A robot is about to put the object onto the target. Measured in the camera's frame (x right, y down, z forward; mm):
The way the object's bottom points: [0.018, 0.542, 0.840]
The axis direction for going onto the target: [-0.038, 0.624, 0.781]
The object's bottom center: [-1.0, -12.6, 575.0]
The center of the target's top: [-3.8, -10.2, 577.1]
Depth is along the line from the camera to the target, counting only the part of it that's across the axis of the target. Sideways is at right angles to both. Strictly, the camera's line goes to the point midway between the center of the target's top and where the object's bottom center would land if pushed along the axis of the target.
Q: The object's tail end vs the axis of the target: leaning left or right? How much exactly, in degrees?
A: 3° left

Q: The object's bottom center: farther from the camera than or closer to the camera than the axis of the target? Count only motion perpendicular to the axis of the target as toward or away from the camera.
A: Farther

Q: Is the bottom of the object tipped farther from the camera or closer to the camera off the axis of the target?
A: Farther

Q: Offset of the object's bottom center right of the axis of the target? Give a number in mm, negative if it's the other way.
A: 2.7
